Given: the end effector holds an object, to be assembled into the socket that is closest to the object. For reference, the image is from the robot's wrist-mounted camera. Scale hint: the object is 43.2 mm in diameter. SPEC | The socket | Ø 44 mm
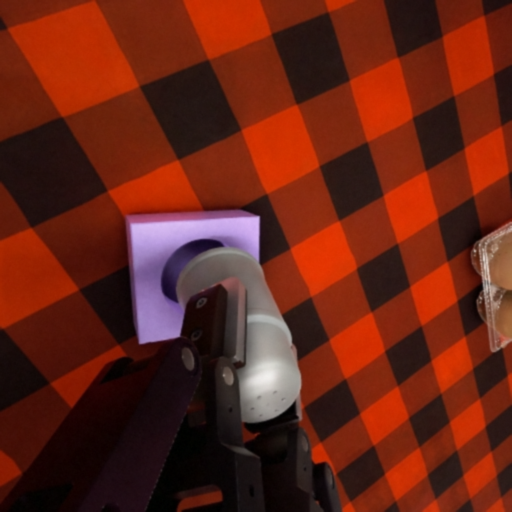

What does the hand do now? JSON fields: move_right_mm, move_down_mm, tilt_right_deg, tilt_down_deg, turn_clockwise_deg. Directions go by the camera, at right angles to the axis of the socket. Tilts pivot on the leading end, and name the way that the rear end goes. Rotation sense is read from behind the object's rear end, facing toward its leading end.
{"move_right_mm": -4.3, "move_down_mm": 1.8, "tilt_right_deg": 5, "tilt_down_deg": -16, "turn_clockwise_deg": 0}

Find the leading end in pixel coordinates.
(220, 284)

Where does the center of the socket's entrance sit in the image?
(203, 279)

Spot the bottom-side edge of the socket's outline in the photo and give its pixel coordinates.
(204, 318)

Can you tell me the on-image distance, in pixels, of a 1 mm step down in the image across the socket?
1.8

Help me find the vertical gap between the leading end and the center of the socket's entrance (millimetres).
16.5 mm

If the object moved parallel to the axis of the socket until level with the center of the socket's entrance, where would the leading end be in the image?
(211, 275)

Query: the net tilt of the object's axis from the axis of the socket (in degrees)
16 degrees

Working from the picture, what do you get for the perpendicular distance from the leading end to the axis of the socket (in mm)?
4.6 mm
